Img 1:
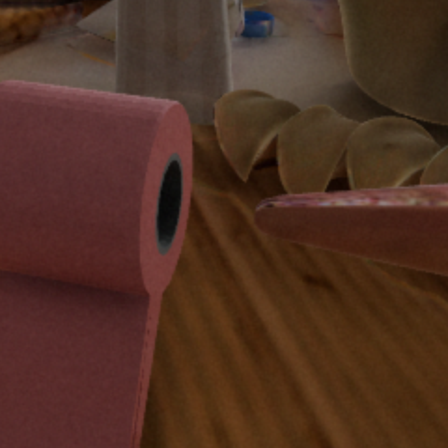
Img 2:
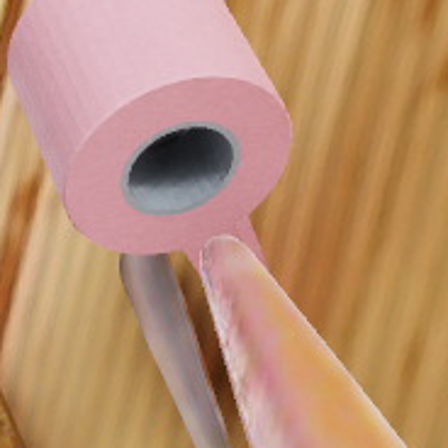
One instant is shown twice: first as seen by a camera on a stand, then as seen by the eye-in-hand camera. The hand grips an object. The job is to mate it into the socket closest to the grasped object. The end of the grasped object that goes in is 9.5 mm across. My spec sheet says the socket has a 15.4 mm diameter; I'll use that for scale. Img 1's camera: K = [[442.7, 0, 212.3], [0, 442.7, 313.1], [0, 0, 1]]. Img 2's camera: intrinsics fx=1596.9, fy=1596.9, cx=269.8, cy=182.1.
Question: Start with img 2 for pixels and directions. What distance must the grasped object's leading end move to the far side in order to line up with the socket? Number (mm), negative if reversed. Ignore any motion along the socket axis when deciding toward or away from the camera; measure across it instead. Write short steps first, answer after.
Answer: Img 2: leading end at [216, 244], socket at [181, 169]
Img 1: leading end at [255, 215], socket at [170, 205]
Let g be the gap along the axis, d the offset away from img 2's camera, and s the offset to the right in img 2
s ≈ -0.3 mm
In img 2 it looks 10.9 mm out along the axis: 0.75 g + 0.66 d = 10.9
In img 1 it looks -0.6 mm across the axis (down is positive): 1.0 d + 0.06 s = -0.6
Solving: g = 15.0 mm, d = -0.6 mm
=> 0.6
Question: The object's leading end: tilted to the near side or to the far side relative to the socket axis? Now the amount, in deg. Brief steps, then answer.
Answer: If it were straight, the object would be seen about 51° from end-on
It's seen about 47° from end-on
Its rear end leans 51 - 47 = 4° to the near side, so its leading end points to the far side
=> 4° to the far side
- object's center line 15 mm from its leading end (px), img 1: [344, 222]
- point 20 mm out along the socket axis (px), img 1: [282, 223]
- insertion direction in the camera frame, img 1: [-0.98, -0.18, 0.12]
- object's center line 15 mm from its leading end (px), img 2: [255, 322]
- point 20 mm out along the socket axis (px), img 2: [232, 272]
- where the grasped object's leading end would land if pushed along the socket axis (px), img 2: [177, 168]
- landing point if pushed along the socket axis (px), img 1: [170, 202]
